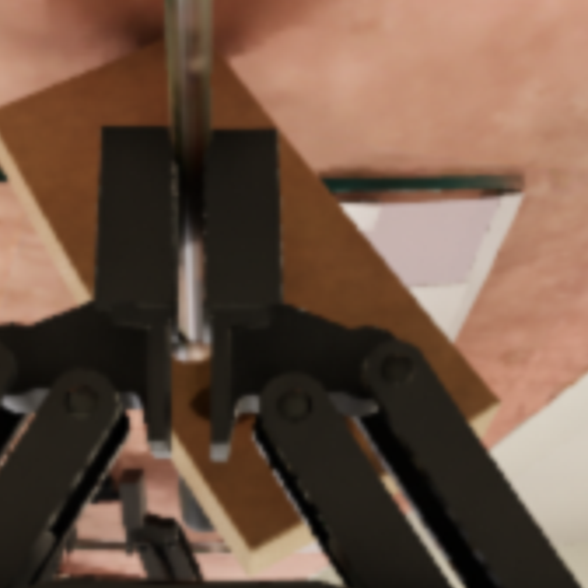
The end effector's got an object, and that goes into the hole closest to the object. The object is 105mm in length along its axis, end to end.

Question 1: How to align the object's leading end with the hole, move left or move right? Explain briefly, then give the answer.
Leading end at [192, 336], hole at [226, 389]
Gap along the axis ≈ 27.5 mm
Pushed straight in, it lands at [195, 410]
Its miss has a component of 31.0 px left
Scale that way ≈ 6.36 px/mm
Offset = 31.0 / 6.36 = 4.9 mm
Final answer: right
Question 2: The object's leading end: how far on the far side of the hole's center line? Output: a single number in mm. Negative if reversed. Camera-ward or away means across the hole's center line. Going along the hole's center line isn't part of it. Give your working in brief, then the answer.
Leading end at [192, 336], hole at [226, 389]
Gap along the axis ≈ 27.5 mm
Pushed straight in, it lands at [195, 410]
Its miss has a component of 21.5 px towards the camera
Scale that way ≈ 5.6 px/mm
Offset = 21.5 / 5.6 = 3.8 mm
Final answer: -3.8
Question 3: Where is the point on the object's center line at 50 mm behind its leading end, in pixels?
[183, 111]
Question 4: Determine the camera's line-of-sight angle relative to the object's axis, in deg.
28°
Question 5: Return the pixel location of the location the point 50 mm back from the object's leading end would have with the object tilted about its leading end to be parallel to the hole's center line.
[182, 121]
